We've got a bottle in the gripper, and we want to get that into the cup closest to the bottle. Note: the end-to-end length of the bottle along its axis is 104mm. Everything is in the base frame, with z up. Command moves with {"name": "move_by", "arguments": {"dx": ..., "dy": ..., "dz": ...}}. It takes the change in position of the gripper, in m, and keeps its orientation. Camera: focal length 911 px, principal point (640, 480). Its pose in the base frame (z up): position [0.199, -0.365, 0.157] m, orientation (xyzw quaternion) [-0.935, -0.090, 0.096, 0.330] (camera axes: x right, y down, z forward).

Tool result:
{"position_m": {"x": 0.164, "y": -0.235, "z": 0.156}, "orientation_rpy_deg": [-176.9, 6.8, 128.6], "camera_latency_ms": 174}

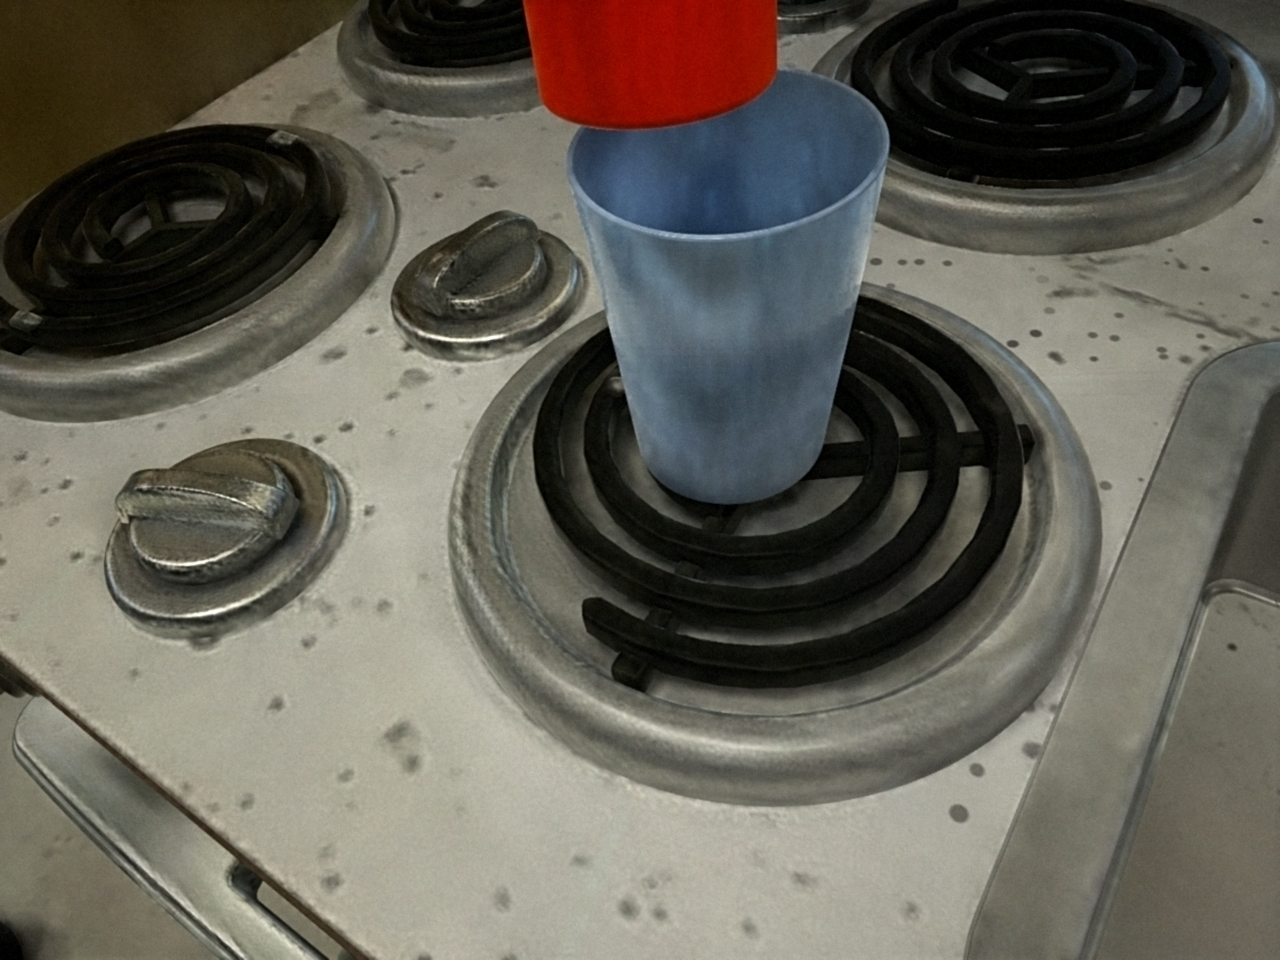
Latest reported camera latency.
174 ms

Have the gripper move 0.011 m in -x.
{"name": "move_by", "arguments": {"dx": -0.011, "dy": 0.000, "dz": 0.000}}

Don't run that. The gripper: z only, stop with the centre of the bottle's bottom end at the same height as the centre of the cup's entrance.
{"name": "move_by", "arguments": {"dx": 0.000, "dy": 0.000, "dz": -0.011}}
